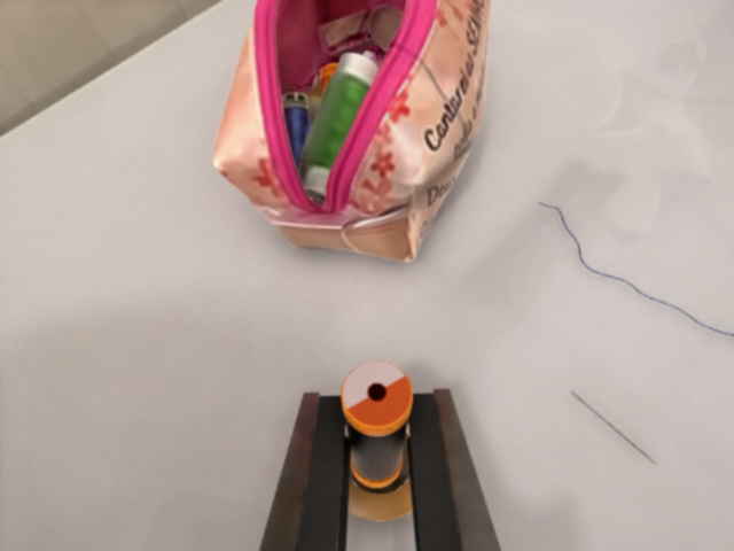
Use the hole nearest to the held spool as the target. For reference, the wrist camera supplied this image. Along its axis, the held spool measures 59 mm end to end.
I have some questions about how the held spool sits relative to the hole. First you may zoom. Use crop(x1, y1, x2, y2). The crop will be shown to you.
crop(320, 341, 530, 551)
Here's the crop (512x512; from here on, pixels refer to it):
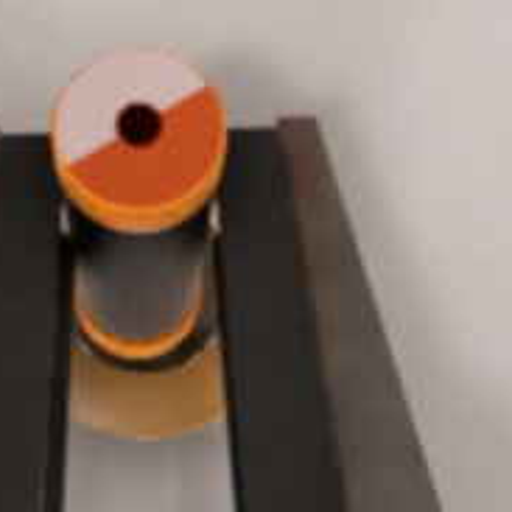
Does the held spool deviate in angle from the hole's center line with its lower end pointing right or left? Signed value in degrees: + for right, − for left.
0
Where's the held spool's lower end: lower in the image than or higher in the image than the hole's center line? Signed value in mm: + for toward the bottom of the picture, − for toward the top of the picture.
4.0
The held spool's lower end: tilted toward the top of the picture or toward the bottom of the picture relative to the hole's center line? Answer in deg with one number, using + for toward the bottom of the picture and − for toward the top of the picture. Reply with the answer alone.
12
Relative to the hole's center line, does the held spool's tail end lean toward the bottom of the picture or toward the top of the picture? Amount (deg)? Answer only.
12° up
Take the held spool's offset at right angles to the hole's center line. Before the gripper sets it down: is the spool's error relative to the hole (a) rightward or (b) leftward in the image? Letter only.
b
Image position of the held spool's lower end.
(137, 292)
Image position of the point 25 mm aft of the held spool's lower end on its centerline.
(138, 234)
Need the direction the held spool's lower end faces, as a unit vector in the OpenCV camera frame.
[0.01, 0.60, 0.80]
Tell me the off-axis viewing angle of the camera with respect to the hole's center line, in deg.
4
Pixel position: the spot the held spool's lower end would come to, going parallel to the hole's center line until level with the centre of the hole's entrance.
(137, 293)
